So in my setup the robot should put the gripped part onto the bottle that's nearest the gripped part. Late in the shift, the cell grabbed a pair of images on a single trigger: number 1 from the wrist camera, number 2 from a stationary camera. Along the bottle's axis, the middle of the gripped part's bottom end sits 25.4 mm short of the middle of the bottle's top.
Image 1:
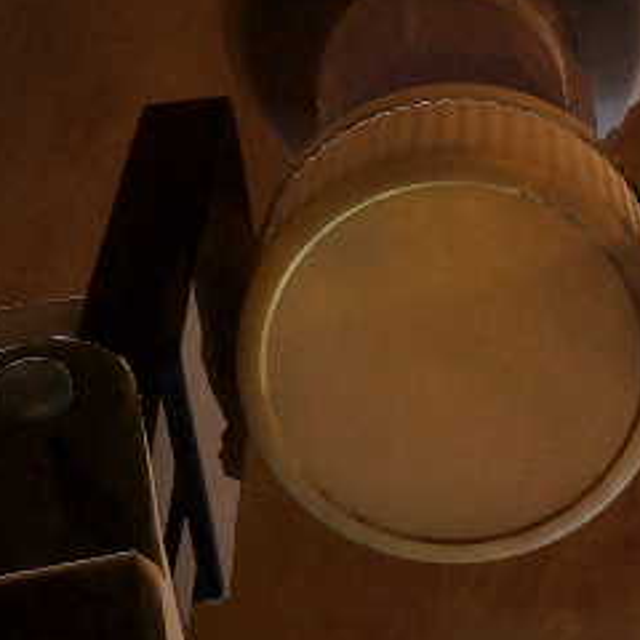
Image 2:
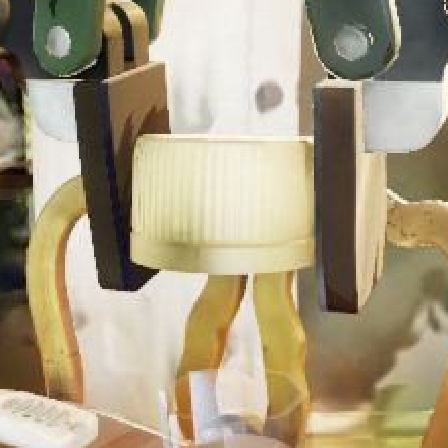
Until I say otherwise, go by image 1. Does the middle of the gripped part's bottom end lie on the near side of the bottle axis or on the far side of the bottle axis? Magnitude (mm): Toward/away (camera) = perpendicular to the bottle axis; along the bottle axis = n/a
0.0 mm
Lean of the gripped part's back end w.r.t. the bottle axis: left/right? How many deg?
0°
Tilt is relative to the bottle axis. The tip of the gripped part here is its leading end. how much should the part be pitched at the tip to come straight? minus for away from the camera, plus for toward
+4°
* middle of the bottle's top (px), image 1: (454, 171)
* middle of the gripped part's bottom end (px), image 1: (457, 281)
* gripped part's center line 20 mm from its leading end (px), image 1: (458, 376)
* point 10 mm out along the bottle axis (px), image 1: (456, 210)
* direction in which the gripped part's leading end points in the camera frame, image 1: [0.00, -0.30, 0.95]
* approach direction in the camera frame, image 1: [-0.01, -0.37, 0.93]
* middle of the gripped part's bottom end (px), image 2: (227, 255)
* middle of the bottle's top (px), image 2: (233, 392)
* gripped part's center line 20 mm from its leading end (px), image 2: (229, 137)
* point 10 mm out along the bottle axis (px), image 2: (230, 340)
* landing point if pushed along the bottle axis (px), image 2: (232, 392)
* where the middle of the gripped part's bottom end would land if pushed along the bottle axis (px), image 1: (454, 171)
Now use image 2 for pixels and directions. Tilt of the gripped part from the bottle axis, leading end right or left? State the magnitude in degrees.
left, 1°
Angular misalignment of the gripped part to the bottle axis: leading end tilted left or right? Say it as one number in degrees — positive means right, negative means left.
-1
